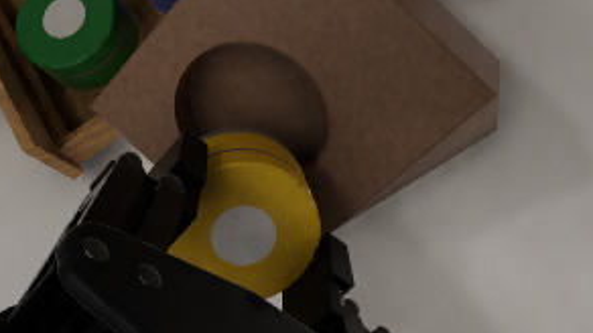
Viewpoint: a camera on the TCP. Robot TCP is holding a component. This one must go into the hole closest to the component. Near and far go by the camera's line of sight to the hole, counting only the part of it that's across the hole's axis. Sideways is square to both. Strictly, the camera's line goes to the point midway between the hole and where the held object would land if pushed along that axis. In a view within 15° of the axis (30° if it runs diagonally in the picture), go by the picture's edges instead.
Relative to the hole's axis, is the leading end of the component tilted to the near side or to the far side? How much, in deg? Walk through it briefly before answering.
Leading end at (235, 192)
20 mm back along its center line: (241, 223)
If it were straight, that would be at (211, 230)
The difference has a component of 18.7 px to the near side
At about 3.22 px/mm, that's 18.7 / 3.22 = 5.8 mm
Its rear end leans asin(5.8 / 20) = 17° that way, so its leading end points to the far side
=> 17° to the far side

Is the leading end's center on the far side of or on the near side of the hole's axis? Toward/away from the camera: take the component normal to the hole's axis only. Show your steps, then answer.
Leading end at (235, 192), hole at (249, 118)
Gap along the axis ≈ 8.3 mm
Pushed straight in, it lands at (244, 178)
Its miss has a component of 51.7 px to the far side
Scale that way ≈ 3.08 px/mm
Offset = 51.7 / 3.08 = 16.8 mm
=> Far side

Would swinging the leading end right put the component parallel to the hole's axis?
Yes

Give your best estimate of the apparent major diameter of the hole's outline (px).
162

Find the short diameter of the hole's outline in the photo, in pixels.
139

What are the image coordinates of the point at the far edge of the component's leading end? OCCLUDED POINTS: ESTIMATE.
(203, 248)

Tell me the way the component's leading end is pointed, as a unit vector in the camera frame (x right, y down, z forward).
[-0.11, -0.33, 0.94]
